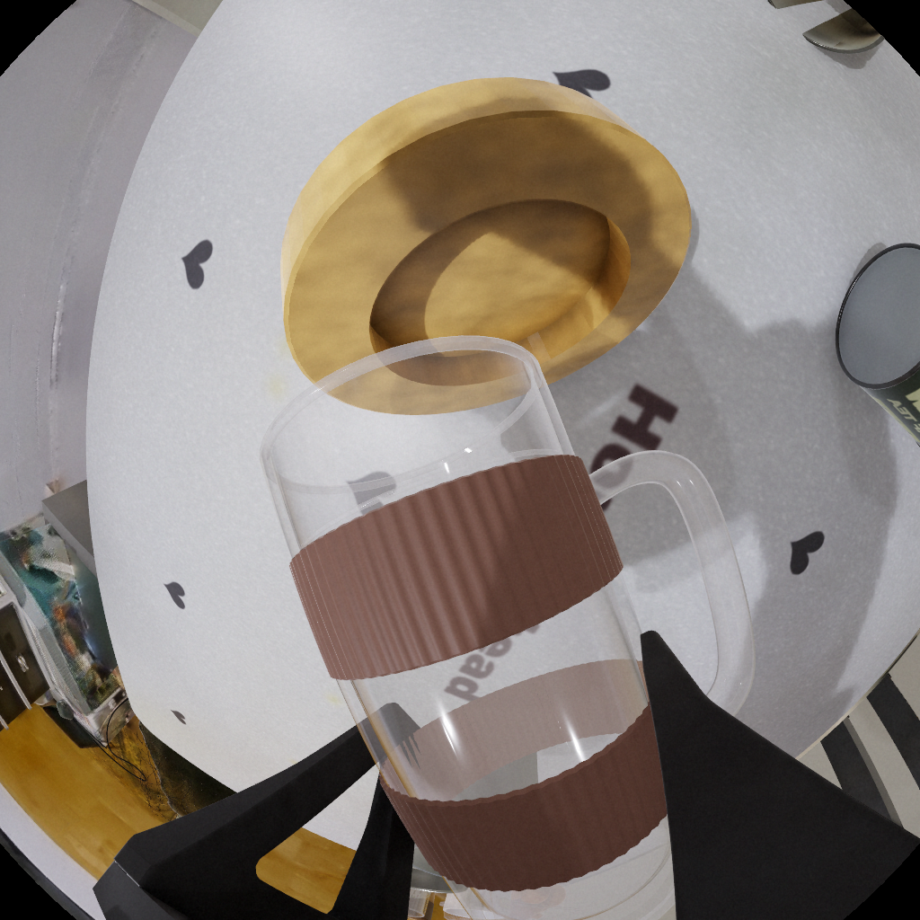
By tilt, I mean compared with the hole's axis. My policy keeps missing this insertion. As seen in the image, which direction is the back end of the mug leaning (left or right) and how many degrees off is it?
Right, 4 degrees
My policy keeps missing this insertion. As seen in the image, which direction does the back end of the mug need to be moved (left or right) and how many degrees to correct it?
Left, 4 degrees
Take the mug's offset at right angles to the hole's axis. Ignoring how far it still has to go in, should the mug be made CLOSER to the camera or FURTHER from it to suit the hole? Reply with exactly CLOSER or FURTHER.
CLOSER
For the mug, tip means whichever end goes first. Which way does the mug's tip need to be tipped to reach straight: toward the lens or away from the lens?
Away from the lens, by 2°.
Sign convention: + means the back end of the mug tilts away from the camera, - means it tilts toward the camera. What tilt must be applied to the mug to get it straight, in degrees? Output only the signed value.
-2
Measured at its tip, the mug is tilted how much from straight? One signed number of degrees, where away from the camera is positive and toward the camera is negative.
-2°
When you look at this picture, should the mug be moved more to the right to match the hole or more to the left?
right
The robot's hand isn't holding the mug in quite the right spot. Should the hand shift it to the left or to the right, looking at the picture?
It should shift it to the right.
